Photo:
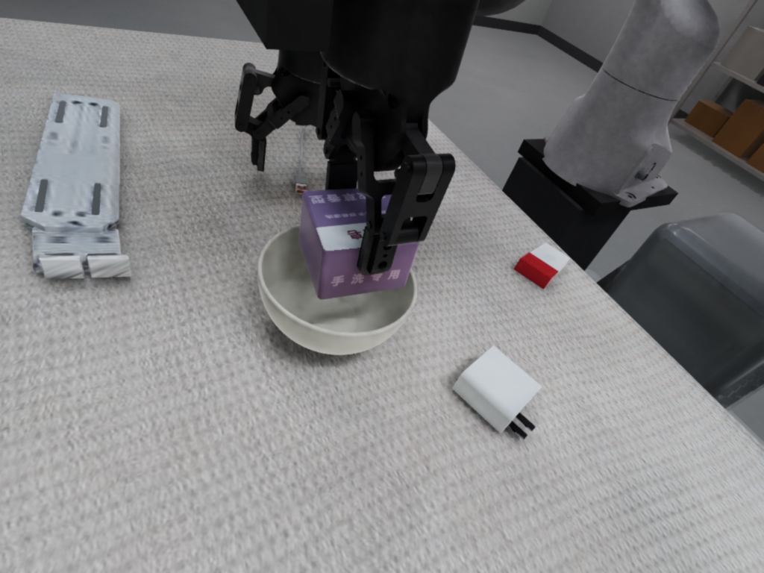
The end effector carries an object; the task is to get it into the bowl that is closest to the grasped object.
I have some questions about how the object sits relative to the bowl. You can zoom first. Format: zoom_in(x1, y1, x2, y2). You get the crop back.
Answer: zoom_in(170, 150, 510, 490)
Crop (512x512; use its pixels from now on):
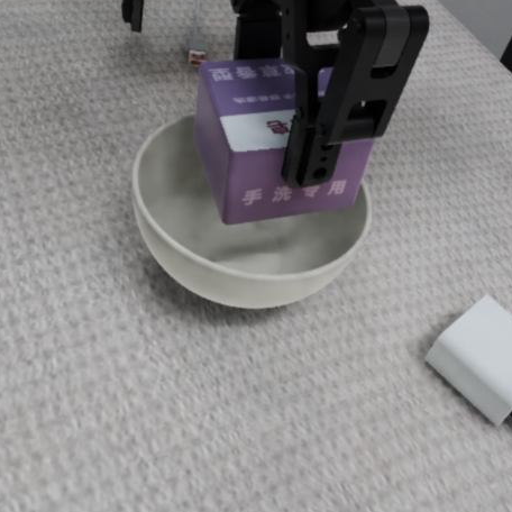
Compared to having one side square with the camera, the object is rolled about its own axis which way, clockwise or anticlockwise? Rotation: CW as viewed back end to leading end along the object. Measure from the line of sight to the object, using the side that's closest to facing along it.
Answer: Anticlockwise
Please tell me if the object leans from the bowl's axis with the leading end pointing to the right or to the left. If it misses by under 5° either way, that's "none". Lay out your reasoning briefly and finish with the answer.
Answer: Leading end at [272, 174]
30 mm back along its center line: [285, 130]
If it were straight, that would be at [285, 128]
The difference has a component of 0.0 px to the left
At about 2.1 px/mm, that's 0.0 / 2.1 = 0.0 mm
Its back end leans asin(0.0 / 30) = 0° that way
Answer: none
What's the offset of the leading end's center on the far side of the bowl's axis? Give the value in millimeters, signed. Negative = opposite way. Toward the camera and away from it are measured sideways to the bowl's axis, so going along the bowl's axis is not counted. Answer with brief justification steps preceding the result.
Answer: Leading end at [272, 174], bowl at [256, 183]
Gap along the axis ≈ 1.6 mm
Pushed straight in, it lands at [271, 176]
Its miss has a component of 10.4 px further from the camera
Scale that way ≈ 1.32 px/mm
Offset = 10.4 / 1.32 = 7.9 mm
Answer: 7.9
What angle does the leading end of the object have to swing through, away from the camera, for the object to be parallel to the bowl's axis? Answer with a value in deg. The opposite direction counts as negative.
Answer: -2
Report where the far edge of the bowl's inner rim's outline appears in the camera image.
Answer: [276, 117]
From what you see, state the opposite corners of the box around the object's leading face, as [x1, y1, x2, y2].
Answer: [187, 129, 357, 228]
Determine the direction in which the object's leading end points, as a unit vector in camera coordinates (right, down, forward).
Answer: [-0.25, 0.67, 0.70]
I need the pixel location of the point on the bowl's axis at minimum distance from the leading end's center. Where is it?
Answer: [257, 181]
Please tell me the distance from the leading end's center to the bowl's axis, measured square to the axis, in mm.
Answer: 10.1
